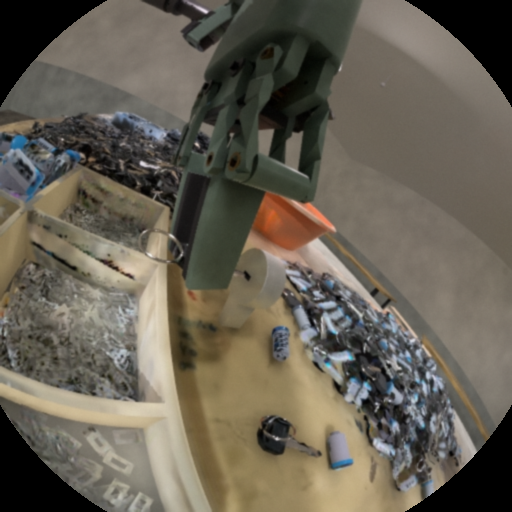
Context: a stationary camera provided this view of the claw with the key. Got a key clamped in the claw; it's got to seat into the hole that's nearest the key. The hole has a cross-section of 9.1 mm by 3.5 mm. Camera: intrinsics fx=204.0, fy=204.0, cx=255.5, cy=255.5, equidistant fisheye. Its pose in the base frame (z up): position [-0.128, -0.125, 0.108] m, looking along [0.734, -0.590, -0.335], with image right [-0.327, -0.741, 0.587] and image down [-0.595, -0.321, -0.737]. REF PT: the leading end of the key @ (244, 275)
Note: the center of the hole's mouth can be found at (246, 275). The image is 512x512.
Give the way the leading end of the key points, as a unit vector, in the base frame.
[0.18, -0.98, -0.07]

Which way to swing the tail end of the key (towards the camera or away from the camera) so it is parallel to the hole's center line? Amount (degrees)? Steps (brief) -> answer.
If it were straight, the key would be seen about 55° from end-on
It's seen about 44° from end-on
Its tail end leans 55 - 44 = 11° towards the camera, so its leading end points away from the camera
Answer: 11° away

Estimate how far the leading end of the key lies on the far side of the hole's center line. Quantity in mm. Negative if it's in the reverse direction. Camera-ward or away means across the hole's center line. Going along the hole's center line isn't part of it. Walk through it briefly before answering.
Leading end at (244, 275), hole at (246, 275)
Gap along the axis ≈ 3.1 mm
Pushed straight in, it lands at (247, 276)
Its miss has a component of 1.2 px towards the camera
Scale that way ≈ 0.82 px/mm
Offset = 1.2 / 0.82 = 1.5 mm
Answer: -1.5

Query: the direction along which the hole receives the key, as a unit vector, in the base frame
[0.00, -1.00, 0.00]

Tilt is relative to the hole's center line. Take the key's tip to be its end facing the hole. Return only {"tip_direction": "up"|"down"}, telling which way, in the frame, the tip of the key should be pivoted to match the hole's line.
{"tip_direction": "down"}

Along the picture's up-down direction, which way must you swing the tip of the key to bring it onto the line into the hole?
Downward

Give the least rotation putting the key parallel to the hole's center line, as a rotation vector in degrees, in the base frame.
[-4, 0, -10]

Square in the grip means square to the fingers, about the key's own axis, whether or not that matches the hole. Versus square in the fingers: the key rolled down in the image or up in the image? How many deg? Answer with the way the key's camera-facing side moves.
Can't tell exactly from this view: probably between 9° up and 29° down. A closer look or another angle would help.
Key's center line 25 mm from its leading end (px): (217, 267)
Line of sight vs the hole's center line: 54°
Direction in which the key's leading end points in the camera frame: [0.63, 0.27, 0.73]
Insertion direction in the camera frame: [0.74, 0.32, 0.59]
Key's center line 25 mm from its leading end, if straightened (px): (213, 264)
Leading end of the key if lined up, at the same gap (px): (243, 274)
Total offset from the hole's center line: 1.5 mm
